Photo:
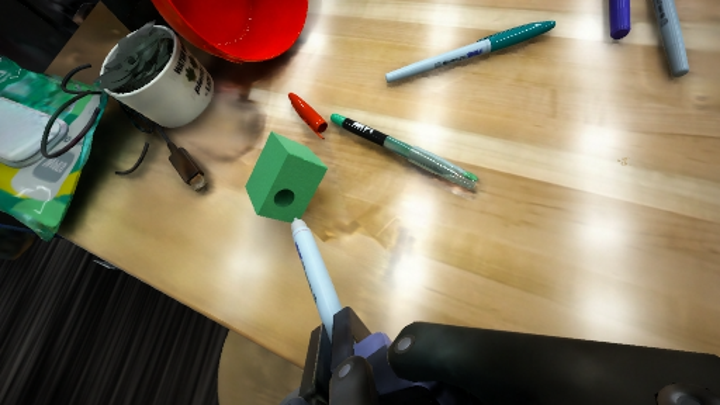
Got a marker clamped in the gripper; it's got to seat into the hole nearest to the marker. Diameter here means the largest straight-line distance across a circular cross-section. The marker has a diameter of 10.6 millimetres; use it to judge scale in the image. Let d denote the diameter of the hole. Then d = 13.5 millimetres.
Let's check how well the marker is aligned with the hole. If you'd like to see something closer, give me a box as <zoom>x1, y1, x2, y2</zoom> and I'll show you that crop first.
<zoom>220, 160, 370, 310</zoom>
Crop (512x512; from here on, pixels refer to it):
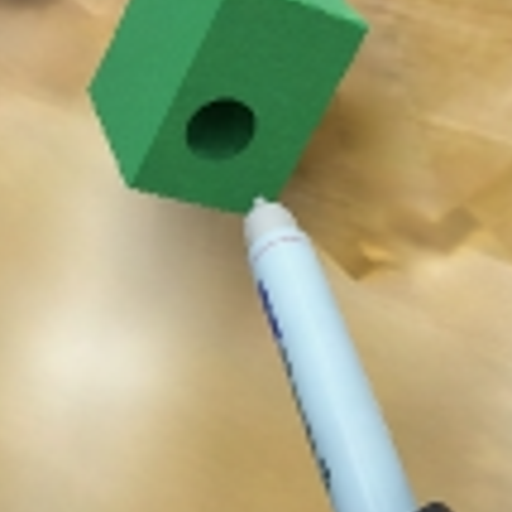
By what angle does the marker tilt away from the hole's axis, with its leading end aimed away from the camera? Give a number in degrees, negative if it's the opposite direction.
-2.2
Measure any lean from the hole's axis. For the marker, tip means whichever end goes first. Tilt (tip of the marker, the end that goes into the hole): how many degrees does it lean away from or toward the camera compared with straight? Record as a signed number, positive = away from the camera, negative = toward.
-2.2°
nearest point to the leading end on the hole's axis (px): [255, 188]
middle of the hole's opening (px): [221, 130]
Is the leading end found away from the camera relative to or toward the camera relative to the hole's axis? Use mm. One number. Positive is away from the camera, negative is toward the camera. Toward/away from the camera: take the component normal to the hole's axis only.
2.1
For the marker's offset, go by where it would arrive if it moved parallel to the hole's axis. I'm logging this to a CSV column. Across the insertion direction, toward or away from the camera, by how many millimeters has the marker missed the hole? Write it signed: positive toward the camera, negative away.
-2.1
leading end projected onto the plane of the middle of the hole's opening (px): [224, 139]
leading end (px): [258, 198]
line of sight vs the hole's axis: 33.7 degrees
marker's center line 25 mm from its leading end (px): [294, 295]
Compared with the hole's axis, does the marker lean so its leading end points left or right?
right
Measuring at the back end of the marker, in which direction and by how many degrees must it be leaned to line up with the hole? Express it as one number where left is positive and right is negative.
-6.0°
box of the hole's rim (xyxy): [185, 98, 255, 161]
